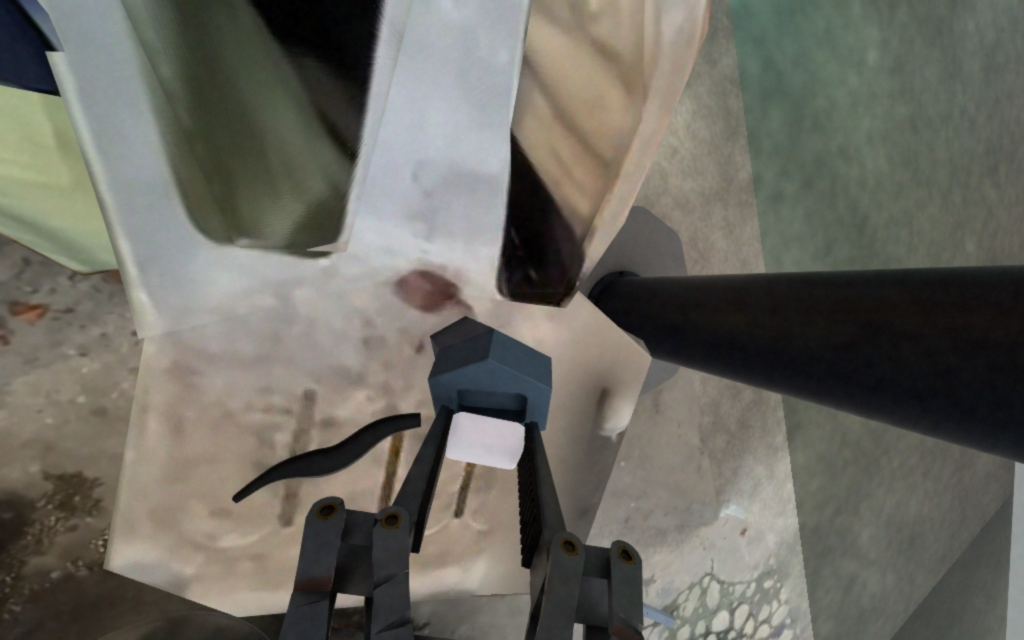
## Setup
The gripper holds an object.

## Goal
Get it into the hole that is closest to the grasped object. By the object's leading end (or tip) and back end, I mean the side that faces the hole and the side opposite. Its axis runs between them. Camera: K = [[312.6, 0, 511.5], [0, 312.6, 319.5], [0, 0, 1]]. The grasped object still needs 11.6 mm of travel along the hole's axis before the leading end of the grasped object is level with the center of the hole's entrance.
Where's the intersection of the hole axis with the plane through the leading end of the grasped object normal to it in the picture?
(487, 424)
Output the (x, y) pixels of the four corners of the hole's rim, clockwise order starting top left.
(450, 387), (528, 394), (525, 424), (455, 418)
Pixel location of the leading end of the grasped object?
(487, 427)
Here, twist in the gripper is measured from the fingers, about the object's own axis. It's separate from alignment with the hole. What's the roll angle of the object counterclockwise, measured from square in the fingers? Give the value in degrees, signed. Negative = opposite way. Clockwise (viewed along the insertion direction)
-1
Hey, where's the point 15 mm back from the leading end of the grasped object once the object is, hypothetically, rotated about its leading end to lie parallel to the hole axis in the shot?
(483, 453)
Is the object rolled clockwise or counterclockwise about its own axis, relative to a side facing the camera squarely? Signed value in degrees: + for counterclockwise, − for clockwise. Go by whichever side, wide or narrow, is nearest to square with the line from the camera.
-6
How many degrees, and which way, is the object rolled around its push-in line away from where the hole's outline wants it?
12° clockwise.
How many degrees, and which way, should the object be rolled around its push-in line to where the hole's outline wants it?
12° counterclockwise.
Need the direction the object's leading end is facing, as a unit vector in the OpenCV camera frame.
[0.06, -0.62, 0.78]
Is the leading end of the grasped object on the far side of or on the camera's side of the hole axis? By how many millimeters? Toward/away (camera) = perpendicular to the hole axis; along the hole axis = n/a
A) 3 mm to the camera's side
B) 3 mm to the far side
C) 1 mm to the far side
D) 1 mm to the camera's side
B
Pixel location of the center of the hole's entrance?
(489, 406)
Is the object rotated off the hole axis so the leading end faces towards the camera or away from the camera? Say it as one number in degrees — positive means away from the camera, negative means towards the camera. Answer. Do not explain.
0
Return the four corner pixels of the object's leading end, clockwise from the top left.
(457, 409), (524, 422), (514, 444), (451, 432)
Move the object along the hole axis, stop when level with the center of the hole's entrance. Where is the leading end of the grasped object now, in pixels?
(489, 409)
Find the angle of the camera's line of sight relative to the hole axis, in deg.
55°
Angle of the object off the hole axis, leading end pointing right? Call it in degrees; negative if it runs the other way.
-1
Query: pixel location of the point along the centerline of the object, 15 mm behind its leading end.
(483, 453)
